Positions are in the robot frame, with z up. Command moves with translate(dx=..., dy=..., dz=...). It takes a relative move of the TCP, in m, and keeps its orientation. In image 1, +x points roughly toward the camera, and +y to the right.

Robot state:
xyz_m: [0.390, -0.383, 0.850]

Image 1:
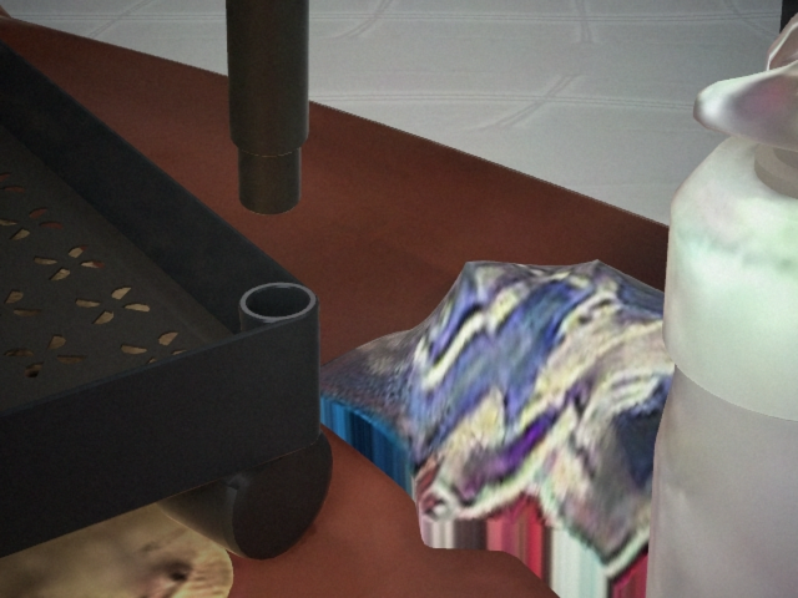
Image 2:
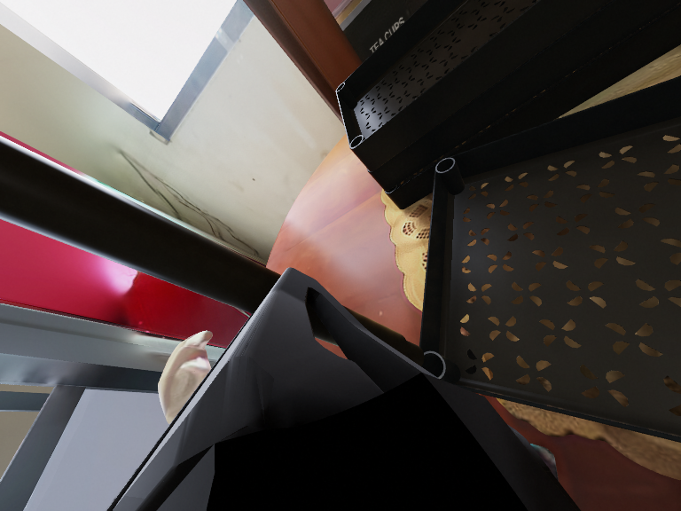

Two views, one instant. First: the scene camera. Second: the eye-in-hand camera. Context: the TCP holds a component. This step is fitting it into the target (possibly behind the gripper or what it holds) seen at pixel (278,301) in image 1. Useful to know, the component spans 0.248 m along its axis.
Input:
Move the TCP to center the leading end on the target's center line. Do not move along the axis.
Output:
translate(dx=0.000, dy=0.000, dz=0.000)
